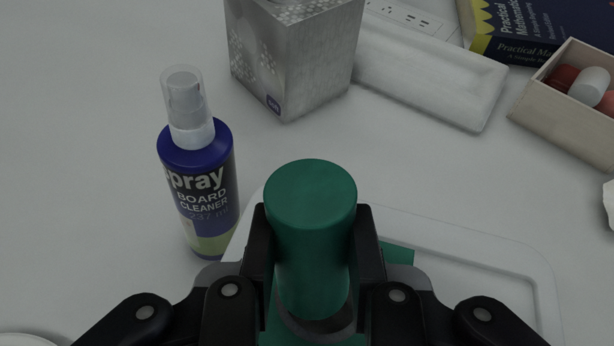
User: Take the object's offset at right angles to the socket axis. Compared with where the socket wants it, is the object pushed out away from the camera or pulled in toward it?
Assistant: Pulled in
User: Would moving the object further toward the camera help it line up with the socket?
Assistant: No
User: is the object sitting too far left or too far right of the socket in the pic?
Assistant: too far left
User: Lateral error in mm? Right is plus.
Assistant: -4.6 mm
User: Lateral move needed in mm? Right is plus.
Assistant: 4.6 mm
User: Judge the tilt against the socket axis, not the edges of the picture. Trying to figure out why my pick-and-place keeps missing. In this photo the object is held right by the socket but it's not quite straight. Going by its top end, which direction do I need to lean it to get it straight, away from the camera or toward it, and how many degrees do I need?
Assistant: Toward the camera, 5°
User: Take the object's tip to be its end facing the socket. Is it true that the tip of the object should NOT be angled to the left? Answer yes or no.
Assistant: no
